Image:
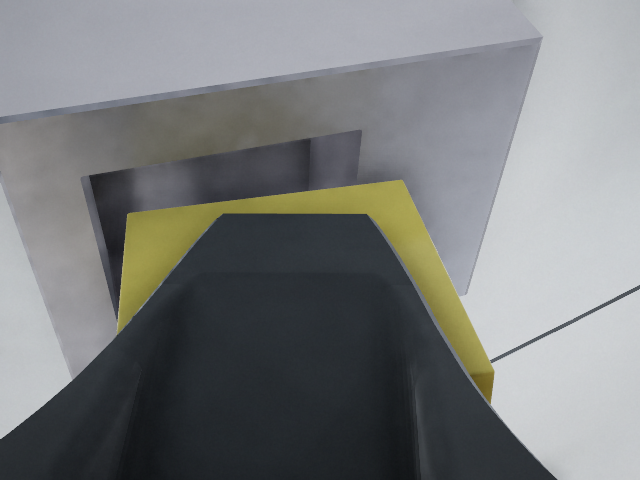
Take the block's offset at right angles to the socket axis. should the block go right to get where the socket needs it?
no
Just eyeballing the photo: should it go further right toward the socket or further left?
It should go further left.
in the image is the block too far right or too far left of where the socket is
too far right
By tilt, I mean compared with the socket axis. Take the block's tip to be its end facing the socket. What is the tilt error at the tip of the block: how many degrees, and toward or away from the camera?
14° away from the camera
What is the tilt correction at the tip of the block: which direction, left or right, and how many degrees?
Left, 6°
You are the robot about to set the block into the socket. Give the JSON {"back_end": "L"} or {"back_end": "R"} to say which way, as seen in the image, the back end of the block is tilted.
{"back_end": "L"}
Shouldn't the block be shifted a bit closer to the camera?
Yes
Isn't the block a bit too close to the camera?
No
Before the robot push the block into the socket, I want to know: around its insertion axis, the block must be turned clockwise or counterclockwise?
Clockwise
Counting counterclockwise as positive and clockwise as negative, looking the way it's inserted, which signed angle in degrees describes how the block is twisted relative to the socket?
2°
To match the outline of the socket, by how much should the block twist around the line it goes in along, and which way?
Clockwise, 2°.
